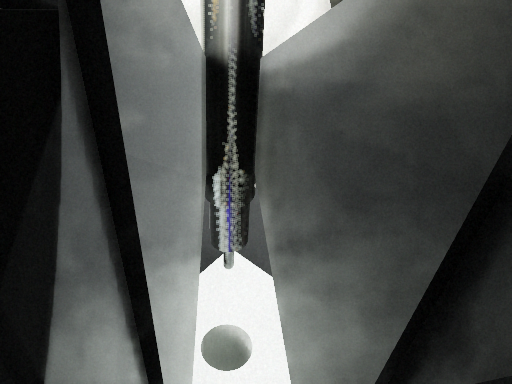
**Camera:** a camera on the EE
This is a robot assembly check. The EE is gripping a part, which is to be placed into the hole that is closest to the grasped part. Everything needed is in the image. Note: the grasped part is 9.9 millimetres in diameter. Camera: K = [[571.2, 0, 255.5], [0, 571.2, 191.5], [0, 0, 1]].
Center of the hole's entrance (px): [226, 346]
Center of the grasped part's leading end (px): [228, 267]
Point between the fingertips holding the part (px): [225, 88]
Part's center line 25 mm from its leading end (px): [230, 179]
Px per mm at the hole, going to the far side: 3.8
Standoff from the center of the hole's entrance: 24.2 mm
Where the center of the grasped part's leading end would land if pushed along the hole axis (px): [226, 327]

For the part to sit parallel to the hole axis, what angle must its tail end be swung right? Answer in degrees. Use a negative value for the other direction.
0.3

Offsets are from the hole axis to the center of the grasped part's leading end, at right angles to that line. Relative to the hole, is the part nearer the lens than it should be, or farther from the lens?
Farther

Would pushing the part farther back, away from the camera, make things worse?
Yes

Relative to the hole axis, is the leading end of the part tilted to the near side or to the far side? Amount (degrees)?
3.7° to the near side

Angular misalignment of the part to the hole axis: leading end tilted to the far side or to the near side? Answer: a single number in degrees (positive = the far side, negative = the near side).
-3.7
